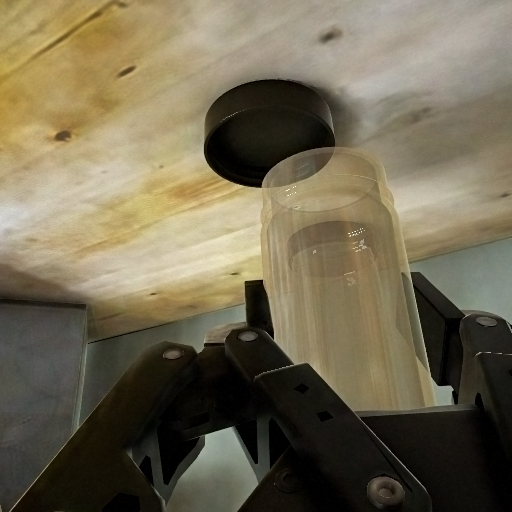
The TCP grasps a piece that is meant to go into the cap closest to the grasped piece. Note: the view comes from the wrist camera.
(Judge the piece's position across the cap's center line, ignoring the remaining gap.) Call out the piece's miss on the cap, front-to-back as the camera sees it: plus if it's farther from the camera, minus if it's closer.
+2.6 mm
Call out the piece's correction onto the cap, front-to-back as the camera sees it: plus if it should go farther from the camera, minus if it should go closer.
-2.6 mm
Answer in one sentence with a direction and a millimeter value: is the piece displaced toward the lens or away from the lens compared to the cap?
It is displaced 2.6 mm away from the lens.
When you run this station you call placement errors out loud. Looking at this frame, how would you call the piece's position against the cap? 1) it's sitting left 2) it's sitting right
2
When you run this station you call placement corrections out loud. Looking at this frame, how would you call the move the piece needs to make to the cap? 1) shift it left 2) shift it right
1
